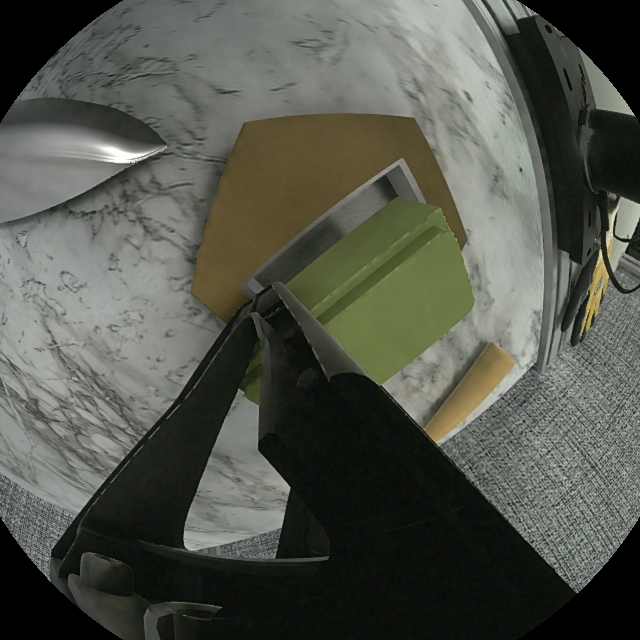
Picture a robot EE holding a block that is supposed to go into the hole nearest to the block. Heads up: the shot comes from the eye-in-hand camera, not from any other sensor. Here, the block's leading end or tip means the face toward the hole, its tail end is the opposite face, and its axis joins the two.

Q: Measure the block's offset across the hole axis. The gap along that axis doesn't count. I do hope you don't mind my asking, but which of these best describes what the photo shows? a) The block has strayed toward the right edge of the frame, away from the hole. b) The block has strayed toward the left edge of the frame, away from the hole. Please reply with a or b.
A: b

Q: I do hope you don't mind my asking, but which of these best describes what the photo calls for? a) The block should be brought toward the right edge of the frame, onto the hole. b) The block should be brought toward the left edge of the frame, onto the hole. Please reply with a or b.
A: a

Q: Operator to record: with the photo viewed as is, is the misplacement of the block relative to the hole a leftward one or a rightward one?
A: Leftward

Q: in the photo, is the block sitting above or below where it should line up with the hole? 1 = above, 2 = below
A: 2
